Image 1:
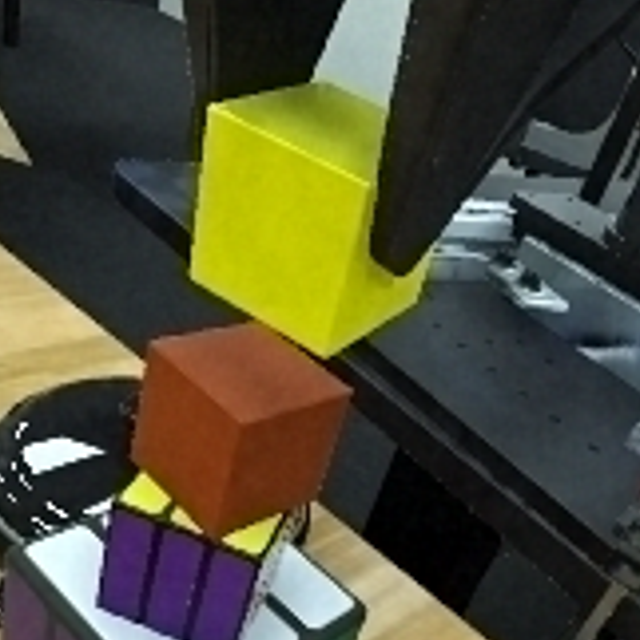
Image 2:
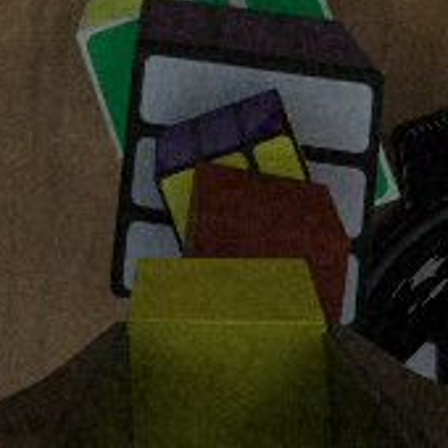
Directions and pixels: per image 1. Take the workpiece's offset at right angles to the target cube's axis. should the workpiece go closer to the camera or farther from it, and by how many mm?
farther from the camera, 5.4 mm
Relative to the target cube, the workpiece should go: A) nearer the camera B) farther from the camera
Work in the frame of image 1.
B
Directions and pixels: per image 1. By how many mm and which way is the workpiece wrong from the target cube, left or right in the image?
5.2 mm right
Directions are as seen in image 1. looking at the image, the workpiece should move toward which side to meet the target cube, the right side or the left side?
the left side
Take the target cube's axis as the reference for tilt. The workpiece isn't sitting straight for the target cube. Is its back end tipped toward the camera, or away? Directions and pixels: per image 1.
Toward
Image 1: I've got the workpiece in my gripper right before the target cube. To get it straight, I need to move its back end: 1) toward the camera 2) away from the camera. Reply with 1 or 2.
2
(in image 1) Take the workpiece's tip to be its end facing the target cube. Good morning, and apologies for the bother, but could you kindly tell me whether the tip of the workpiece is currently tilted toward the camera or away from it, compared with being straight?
Away
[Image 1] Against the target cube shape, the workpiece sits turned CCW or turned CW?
CCW
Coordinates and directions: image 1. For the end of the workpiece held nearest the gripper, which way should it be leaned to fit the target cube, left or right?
right
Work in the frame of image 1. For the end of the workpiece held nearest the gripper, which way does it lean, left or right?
left
